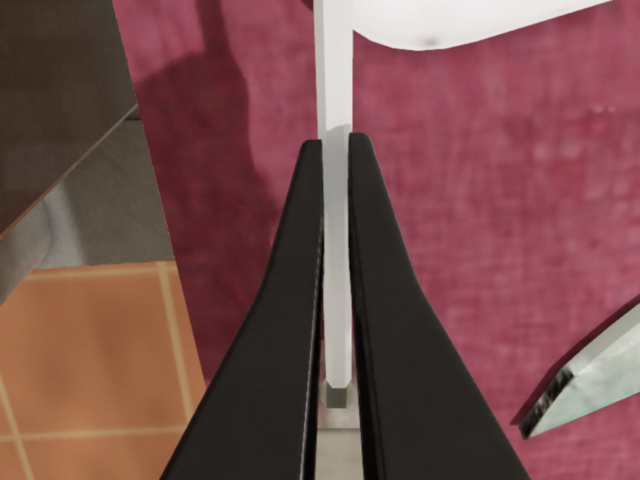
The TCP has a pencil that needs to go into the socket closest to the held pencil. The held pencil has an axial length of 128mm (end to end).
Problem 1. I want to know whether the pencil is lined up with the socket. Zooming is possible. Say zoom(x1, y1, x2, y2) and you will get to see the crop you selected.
zoom(290, 290, 440, 440)
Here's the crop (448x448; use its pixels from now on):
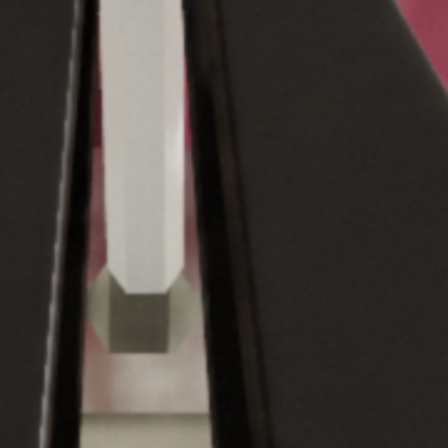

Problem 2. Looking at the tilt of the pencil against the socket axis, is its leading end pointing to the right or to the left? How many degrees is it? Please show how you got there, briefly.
Leading end at (145, 267)
20 mm back along its center line: (143, 96)
If it were straight, that would be at (149, 94)
The difference has a component of 6.9 px to the left
At about 13.25 px/mm, that's 6.9 / 13.25 = 0.5 mm
Its rear end leans asin(0.5 / 20) = 1° that way, so its leading end points to the right
Answer: Right, 1°

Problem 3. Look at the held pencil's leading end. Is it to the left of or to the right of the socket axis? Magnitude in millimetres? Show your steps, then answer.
Leading end at (145, 267), socket at (141, 305)
Gap along the axis ≈ 0.6 mm
Pushed straight in, it lands at (145, 272)
Its miss has a component of 3.4 px to the right
Scale that way ≈ 12.32 px/mm
Offset = 3.4 / 12.32 = 0.3 mm
Answer: Right, 0.3 mm

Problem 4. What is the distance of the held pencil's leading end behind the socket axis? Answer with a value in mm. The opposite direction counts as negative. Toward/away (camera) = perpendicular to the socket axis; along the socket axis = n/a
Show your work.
Leading end at (145, 267), socket at (141, 305)
Gap along the axis ≈ 0.6 mm
Pushed straight in, it lands at (145, 272)
Its miss has a component of 33.7 px away from the viewer
Scale that way ≈ 9.77 px/mm
Offset = 33.7 / 9.77 = 3.4 mm
Answer: 3.4
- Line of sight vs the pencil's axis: 39°
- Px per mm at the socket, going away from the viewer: 9.9
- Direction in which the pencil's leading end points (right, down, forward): [0.03, 0.77, 0.64]
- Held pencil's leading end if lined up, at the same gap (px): (141, 300)
